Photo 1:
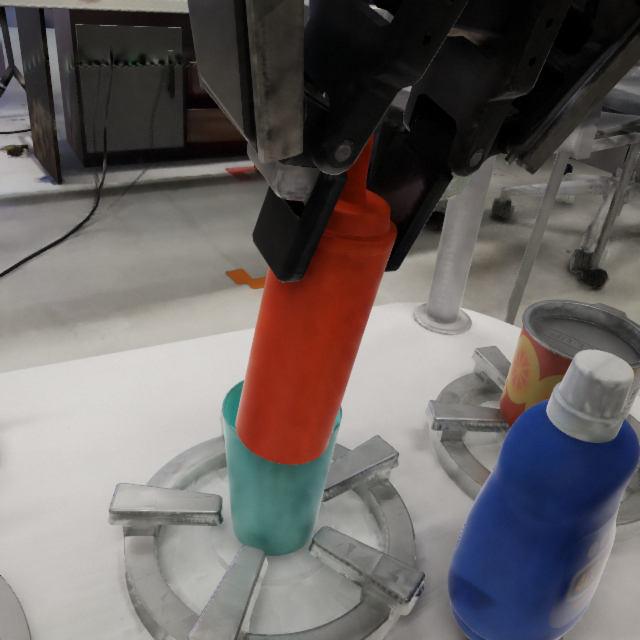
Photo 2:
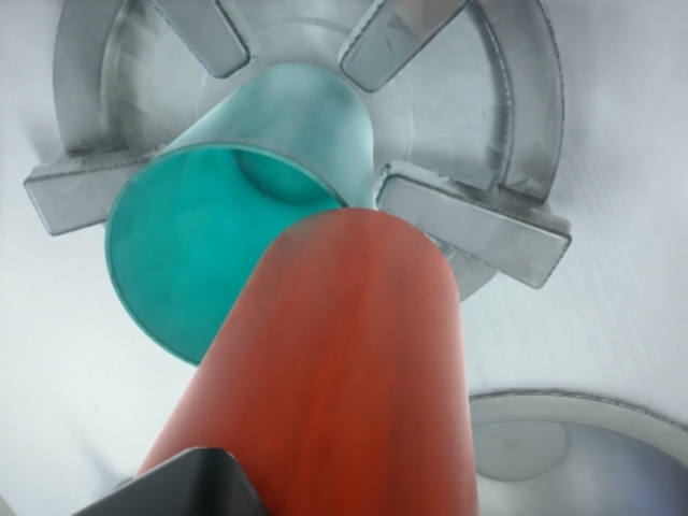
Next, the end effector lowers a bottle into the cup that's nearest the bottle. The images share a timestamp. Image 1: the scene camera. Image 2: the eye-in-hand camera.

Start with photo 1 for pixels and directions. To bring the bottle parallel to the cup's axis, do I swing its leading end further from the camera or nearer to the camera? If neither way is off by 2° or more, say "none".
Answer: none
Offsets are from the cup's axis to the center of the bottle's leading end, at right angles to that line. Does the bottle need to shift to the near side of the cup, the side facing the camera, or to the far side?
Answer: far
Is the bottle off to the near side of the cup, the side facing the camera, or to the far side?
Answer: near
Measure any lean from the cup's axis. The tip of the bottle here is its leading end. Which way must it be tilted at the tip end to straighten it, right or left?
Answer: right
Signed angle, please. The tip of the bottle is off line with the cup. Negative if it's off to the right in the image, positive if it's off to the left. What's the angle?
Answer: 8°
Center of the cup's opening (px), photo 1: [282, 407]
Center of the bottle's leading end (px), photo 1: [282, 430]
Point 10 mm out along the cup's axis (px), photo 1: [284, 387]
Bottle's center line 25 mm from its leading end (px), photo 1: [297, 376]
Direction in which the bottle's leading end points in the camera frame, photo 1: [-0.23, 0.83, 0.50]
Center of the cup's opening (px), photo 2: [236, 272]
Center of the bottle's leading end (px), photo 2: [353, 307]
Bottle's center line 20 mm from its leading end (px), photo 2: [341, 369]
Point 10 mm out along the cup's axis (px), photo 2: [221, 303]
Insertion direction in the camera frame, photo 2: [0.11, -0.50, 0.86]
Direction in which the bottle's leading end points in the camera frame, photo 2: [0.10, -0.37, 0.92]
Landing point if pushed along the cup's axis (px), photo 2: [357, 286]
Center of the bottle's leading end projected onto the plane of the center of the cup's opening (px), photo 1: [281, 443]
